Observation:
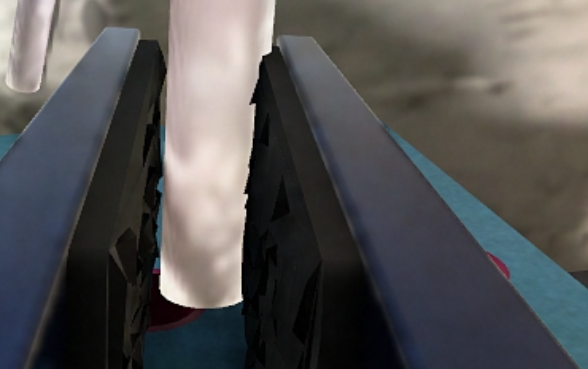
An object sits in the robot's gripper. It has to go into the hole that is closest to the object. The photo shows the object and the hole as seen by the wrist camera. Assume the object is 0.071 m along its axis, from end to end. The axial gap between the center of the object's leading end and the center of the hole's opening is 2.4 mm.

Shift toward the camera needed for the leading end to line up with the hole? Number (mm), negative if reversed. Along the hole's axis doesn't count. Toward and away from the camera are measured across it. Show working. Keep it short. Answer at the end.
Leading end at [205, 287], hole at [148, 299]
Gap along the axis ≈ 2.4 mm
Pushed straight in, it lands at [204, 305]
Its miss has a component of 4.5 px toward the camera
Scale that way ≈ 4.92 px/mm
Offset = 4.5 / 4.92 = 0.9 mm
=> -0.9

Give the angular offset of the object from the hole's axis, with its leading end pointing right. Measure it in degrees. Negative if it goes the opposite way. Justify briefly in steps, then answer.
Leading end at [205, 287]
20 mm back along its center line: [216, 115]
If it were straight, that would be at [214, 120]
The difference has a component of 1.5 px right
At about 9.79 px/mm, that's 1.5 / 9.79 = 0.2 mm
Its rear end leans asin(0.2 / 20) = 1° that way, so its leading end points left
=> -1

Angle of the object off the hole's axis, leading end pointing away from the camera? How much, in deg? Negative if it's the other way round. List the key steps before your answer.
If it were straight, the object would be seen about 57° from end-on
It's seen about 62° from end-on
Its rear end leans 62 - 57 = 5° away from the camera, so its leading end points toward the camera
=> -5
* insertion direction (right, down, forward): [-0.03, 0.90, 0.44]
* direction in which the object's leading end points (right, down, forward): [-0.04, 0.93, 0.37]
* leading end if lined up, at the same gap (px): [149, 281]
